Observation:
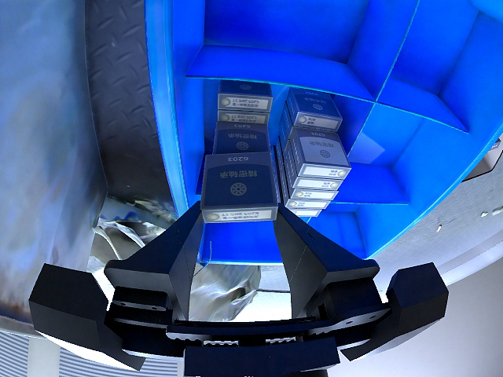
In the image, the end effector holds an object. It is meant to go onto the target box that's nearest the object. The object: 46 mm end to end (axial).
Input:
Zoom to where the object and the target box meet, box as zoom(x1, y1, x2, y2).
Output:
zoom(160, 90, 320, 250)
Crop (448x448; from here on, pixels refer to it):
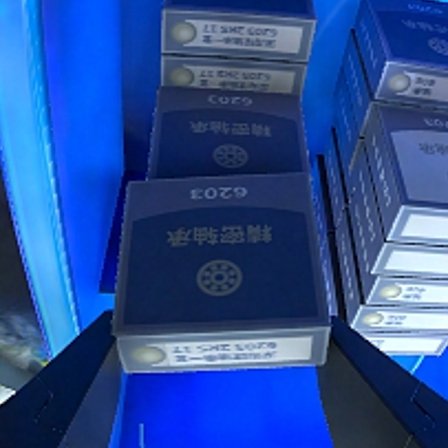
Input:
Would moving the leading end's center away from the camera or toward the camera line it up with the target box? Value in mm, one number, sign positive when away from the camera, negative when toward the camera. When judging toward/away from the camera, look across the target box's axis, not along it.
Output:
-2.0
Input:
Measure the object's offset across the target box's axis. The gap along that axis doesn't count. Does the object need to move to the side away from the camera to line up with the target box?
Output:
No
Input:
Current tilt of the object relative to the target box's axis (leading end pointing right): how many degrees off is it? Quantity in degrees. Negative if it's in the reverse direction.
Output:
-1
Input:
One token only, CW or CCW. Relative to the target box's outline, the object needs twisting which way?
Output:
CW
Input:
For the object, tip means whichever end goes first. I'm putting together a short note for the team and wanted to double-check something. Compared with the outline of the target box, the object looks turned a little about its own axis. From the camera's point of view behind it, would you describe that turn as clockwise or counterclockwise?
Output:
Counterclockwise
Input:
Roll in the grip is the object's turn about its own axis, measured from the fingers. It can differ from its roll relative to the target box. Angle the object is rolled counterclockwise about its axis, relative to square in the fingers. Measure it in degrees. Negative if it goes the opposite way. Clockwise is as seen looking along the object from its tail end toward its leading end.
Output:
7
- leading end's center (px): (219, 198)
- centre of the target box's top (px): (233, 73)
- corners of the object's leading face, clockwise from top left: (127, 180), (309, 171), (306, 215), (136, 223)
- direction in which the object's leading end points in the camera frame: [-0.05, -0.79, 0.61]
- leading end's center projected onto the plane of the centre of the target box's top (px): (219, 78)
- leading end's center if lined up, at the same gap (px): (236, 192)
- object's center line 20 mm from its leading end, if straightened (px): (219, 259)
